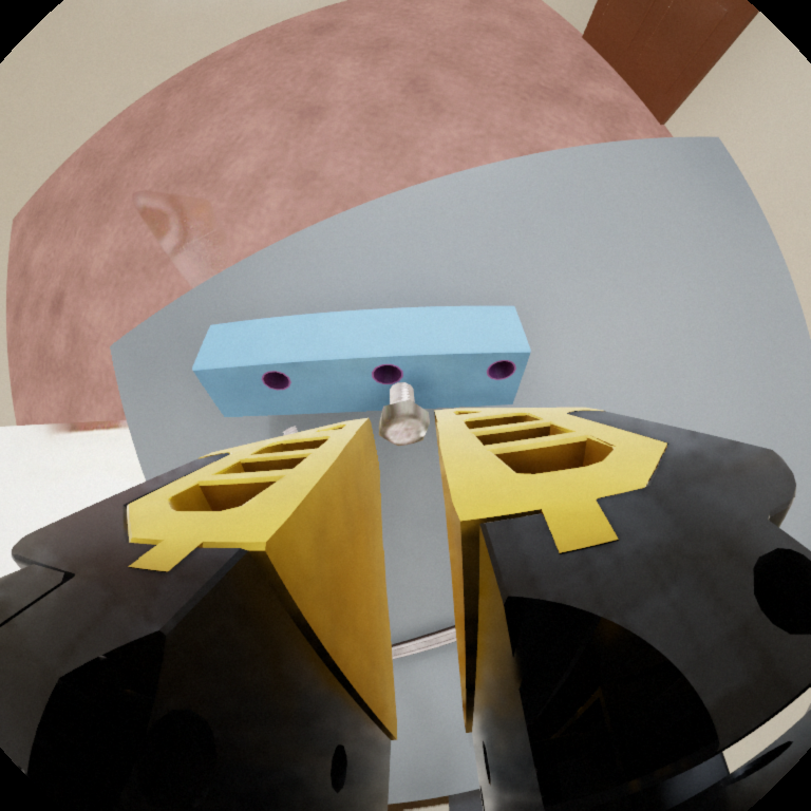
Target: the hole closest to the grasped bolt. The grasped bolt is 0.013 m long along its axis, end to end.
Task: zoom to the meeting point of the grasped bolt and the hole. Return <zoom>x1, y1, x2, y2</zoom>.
<zoom>320, 330, 460, 470</zoom>
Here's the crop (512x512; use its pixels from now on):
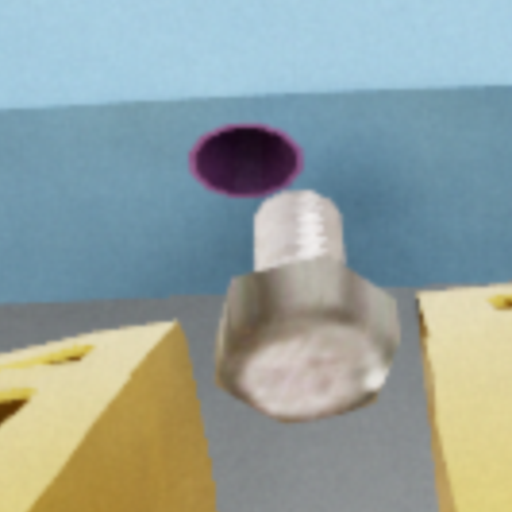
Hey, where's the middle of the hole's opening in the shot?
(245, 161)
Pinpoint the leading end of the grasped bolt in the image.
(297, 224)
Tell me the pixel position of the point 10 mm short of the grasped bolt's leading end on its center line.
(304, 334)
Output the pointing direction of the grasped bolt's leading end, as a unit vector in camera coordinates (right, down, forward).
[-0.05, -0.69, 0.72]
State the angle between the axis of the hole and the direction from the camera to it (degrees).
49.6
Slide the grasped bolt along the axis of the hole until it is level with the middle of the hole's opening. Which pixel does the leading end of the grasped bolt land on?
(296, 193)
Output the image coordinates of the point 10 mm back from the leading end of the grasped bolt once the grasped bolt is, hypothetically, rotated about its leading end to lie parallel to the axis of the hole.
(302, 352)
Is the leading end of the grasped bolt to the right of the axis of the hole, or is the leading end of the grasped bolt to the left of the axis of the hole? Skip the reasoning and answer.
right
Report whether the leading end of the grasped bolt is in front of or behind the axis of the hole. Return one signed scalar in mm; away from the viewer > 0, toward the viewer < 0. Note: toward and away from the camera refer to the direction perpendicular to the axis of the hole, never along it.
3
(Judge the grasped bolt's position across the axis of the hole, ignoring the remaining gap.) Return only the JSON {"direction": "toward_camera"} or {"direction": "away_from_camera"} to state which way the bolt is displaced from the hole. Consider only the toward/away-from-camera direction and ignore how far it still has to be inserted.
{"direction": "away_from_camera"}
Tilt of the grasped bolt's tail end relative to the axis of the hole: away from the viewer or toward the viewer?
toward
